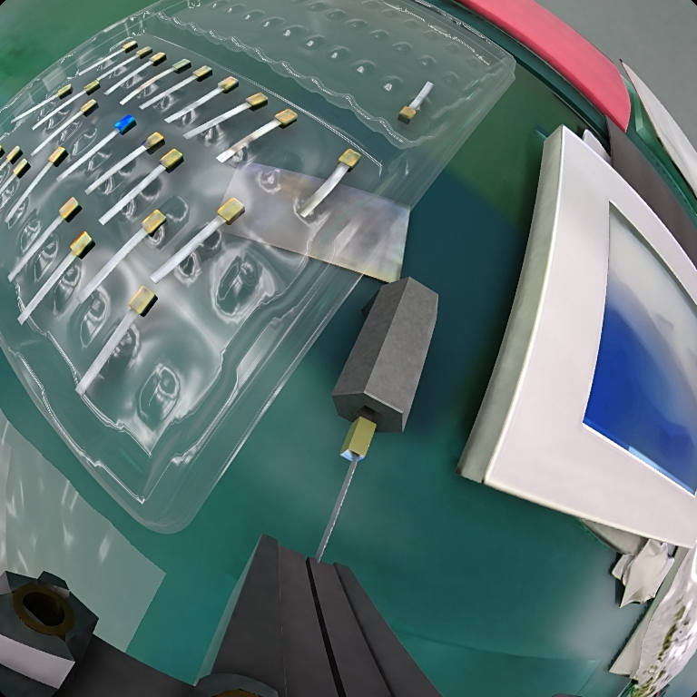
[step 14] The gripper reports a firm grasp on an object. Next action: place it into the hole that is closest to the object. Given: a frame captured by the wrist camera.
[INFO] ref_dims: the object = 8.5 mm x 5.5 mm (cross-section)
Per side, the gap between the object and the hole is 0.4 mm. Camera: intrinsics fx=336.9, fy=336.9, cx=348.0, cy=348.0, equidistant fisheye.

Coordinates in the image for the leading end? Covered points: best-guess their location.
(364, 423)
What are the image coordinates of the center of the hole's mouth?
(367, 414)
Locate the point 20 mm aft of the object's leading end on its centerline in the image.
(341, 482)
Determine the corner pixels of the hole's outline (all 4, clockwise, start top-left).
(353, 414), (364, 405), (383, 414), (370, 423)
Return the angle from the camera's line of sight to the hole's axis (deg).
65
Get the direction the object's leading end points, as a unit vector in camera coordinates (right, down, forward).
[0.34, -0.73, 0.60]
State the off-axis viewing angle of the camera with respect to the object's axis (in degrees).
64
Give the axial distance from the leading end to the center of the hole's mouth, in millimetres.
2
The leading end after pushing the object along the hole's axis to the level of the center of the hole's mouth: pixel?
(366, 418)
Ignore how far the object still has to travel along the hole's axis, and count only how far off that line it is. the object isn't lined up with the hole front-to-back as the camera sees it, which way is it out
back, away from the camera
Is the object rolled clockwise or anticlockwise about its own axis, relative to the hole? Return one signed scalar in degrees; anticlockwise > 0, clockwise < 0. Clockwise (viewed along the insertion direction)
2
